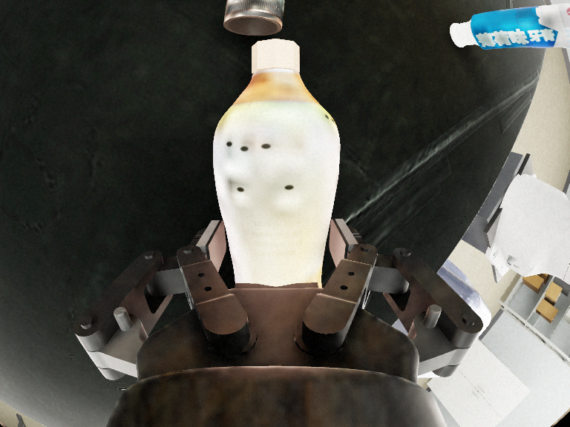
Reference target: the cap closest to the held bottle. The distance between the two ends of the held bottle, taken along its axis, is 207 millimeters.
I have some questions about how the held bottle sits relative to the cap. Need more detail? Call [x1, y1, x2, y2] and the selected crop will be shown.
[140, 0, 380, 240]
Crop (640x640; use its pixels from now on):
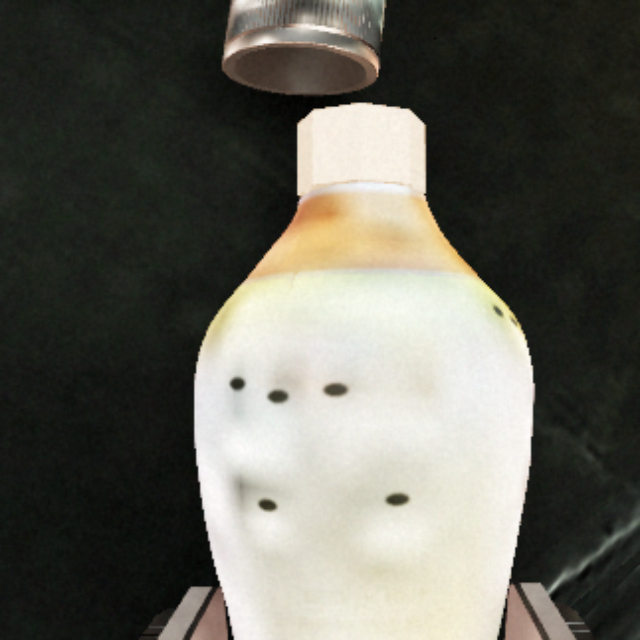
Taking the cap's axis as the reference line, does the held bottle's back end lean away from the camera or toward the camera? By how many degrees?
Toward, 1°
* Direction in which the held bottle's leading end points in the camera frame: [0.00, -0.94, -0.35]
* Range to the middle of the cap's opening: 14.5 cm
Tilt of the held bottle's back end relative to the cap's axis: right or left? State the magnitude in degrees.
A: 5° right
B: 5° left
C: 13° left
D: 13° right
A
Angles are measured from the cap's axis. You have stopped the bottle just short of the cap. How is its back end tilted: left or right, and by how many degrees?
Right, 5°
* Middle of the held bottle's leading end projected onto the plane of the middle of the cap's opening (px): [365, 77]
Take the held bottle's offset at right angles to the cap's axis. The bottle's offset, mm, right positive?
13 mm
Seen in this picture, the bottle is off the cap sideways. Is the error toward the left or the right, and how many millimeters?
Toward the right, 13 mm
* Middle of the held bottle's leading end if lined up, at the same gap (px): [295, 116]
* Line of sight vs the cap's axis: 69°
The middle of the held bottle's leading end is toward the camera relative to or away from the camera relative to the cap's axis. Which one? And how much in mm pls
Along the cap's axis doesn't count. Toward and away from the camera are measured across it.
Away, 1 mm
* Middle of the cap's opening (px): [300, 70]
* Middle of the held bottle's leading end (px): [360, 122]
